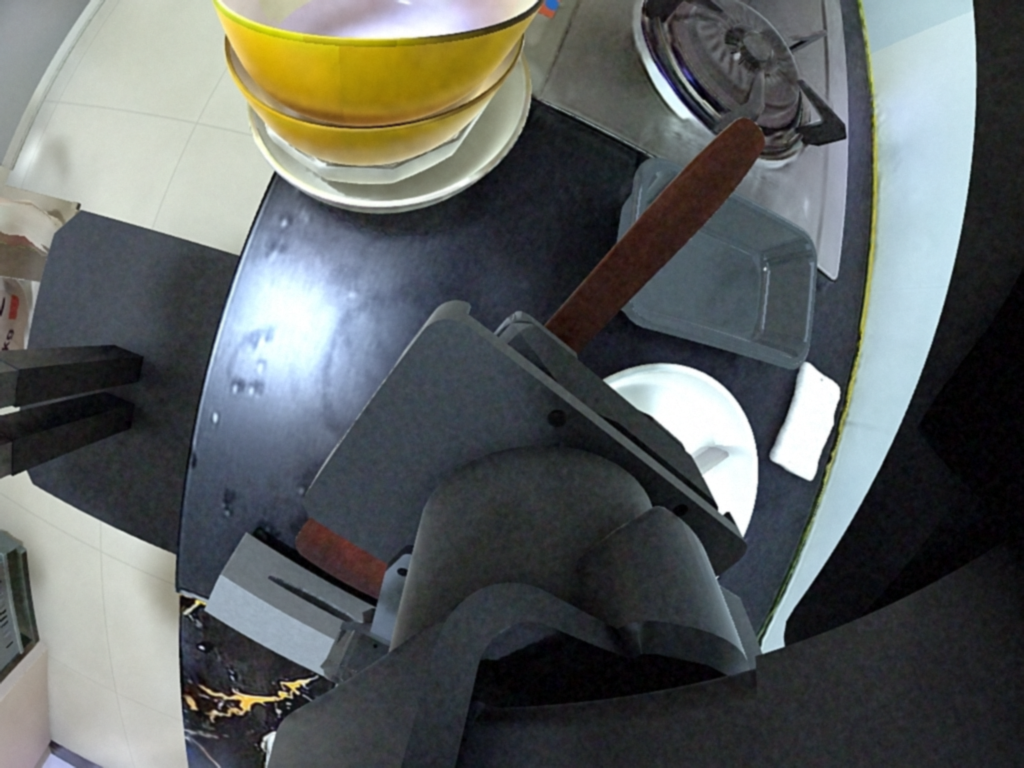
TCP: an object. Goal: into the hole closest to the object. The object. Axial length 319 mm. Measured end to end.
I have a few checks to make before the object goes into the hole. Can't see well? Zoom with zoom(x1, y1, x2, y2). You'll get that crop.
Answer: zoom(150, 190, 690, 730)
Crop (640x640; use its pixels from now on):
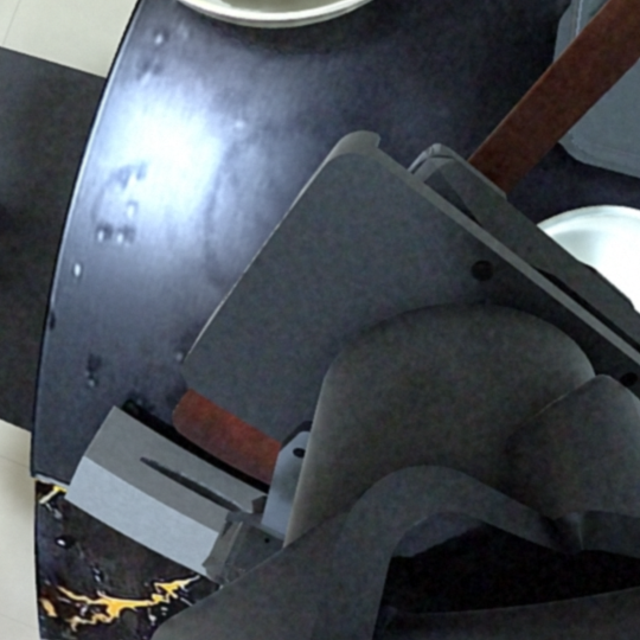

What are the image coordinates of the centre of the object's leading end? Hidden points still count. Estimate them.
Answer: (224, 461)

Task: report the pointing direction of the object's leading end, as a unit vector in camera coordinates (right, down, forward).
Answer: [-0.64, 0.69, 0.33]

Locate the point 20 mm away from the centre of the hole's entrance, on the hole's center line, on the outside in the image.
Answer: (220, 472)

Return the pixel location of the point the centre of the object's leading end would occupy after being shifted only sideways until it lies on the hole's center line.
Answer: (220, 473)

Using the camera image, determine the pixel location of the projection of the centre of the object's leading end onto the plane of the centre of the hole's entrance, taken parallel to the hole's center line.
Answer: (210, 479)

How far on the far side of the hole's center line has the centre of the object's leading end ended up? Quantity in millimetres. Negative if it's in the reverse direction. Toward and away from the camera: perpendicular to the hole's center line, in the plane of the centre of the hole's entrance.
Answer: 8.8

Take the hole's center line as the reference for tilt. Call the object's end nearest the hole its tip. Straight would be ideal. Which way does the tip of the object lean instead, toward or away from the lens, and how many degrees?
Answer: Away from the lens, 6°

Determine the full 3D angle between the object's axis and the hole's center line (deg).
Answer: 7
